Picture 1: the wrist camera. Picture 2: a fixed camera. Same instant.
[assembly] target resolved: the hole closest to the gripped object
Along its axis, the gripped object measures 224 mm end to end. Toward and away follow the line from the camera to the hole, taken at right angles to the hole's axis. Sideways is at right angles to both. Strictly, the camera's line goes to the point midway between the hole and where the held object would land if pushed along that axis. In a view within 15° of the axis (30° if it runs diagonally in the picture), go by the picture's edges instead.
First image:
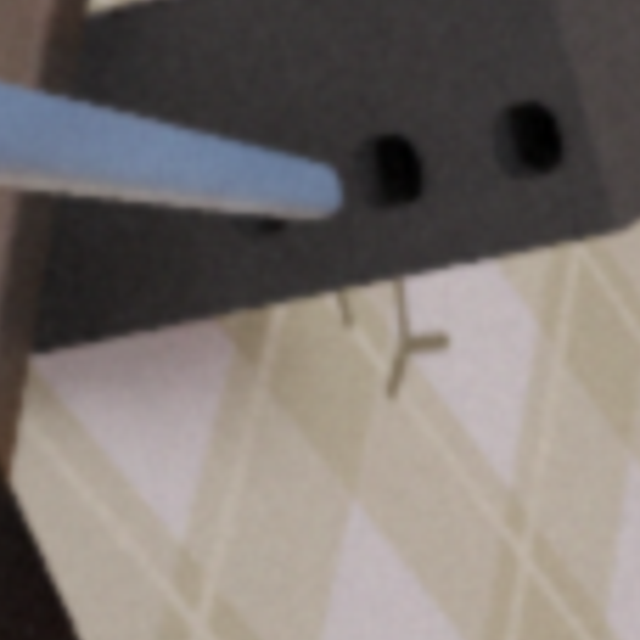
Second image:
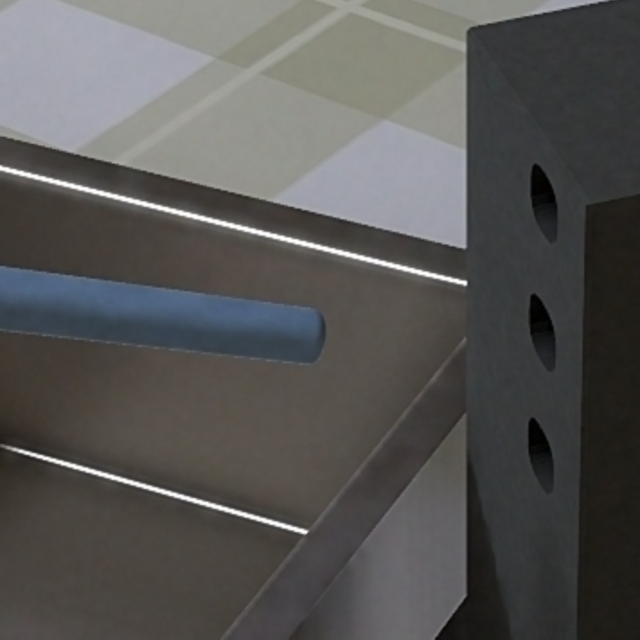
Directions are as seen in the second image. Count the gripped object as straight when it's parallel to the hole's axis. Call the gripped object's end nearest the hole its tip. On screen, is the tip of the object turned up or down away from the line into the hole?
down
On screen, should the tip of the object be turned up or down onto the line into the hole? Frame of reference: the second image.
up
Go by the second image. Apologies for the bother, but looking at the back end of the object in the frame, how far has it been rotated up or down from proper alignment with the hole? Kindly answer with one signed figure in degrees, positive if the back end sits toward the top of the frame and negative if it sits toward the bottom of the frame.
+19°
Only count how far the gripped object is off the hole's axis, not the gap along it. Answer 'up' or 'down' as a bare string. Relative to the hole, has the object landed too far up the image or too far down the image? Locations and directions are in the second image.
up
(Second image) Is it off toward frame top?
Yes
